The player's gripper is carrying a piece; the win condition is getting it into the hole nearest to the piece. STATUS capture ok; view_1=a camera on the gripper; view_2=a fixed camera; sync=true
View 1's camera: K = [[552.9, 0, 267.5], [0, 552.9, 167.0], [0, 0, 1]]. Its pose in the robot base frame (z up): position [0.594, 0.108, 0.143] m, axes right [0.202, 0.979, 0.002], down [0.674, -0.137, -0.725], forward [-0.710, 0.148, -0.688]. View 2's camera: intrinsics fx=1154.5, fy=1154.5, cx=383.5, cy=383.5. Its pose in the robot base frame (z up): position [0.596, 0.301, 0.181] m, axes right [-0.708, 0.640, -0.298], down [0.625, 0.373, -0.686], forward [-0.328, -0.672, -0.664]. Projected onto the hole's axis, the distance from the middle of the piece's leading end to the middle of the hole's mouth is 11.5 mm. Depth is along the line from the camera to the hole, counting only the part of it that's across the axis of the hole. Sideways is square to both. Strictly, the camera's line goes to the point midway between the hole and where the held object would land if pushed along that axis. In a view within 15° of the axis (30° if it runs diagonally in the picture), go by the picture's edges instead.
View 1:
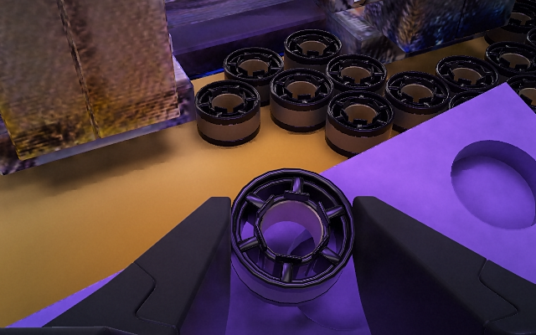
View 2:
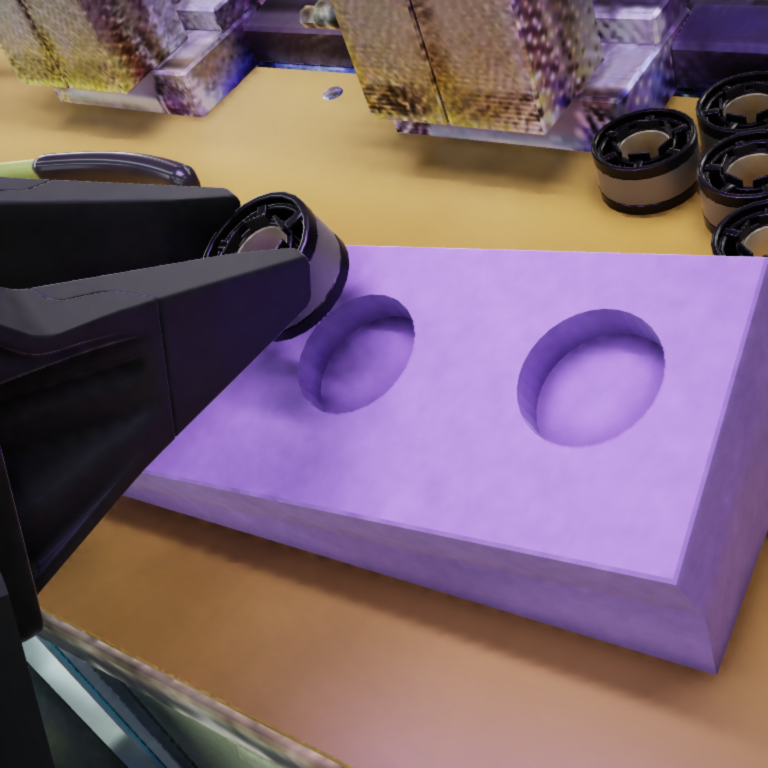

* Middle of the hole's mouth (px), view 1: [340, 272]
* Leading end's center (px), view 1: [287, 248]
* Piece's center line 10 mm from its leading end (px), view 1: [291, 231]
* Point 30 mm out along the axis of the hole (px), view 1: [368, 222]
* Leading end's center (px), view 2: [294, 285]
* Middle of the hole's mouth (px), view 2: [354, 352]
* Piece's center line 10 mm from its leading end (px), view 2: [265, 258]
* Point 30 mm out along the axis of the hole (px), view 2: [268, 271]
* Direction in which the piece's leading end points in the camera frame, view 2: [0.52, 0.45, 0.72]
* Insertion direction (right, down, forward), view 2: [0.50, 0.46, 0.73]
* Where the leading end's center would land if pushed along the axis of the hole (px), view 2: [325, 314]
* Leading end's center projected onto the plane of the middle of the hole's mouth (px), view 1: [282, 265]
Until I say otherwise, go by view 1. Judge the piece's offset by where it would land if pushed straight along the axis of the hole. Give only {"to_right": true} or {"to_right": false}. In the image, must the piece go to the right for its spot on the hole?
{"to_right": true}
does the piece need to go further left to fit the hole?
no
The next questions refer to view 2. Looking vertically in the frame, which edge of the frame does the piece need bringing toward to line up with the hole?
The bottom edge
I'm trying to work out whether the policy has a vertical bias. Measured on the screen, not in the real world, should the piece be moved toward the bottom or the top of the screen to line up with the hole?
Bottom
